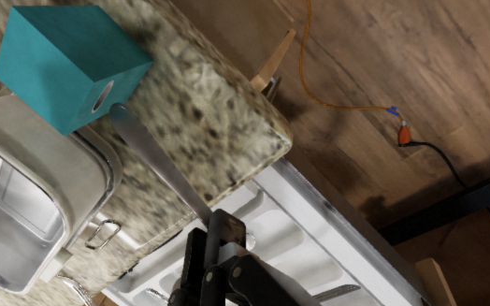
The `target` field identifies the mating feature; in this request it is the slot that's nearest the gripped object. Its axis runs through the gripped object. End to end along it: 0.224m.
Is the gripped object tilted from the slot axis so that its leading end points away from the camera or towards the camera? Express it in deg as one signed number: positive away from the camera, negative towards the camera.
9
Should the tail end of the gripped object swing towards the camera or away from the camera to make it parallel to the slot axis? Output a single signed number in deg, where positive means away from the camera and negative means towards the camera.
9
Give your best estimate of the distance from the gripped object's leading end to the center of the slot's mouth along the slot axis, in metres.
0.0048 m
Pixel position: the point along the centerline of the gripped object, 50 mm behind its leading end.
[166, 169]
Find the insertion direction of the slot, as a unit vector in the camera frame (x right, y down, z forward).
[-0.73, -0.67, -0.16]
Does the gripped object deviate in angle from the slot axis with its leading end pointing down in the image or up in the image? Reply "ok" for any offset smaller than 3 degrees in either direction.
up
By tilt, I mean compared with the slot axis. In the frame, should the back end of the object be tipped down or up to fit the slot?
up
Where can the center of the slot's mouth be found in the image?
[102, 97]
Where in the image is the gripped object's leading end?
[111, 105]
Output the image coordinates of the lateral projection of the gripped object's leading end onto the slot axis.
[108, 103]
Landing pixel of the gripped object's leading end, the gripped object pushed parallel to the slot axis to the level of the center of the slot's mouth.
[105, 100]
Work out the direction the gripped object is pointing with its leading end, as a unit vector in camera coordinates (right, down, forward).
[-0.65, -0.76, 0.01]
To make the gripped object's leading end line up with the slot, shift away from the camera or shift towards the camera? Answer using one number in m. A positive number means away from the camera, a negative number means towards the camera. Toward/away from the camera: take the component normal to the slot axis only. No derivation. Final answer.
-0.0078
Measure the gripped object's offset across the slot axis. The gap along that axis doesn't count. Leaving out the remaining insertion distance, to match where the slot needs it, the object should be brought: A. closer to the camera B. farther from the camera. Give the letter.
A
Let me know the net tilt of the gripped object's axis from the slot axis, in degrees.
12 degrees
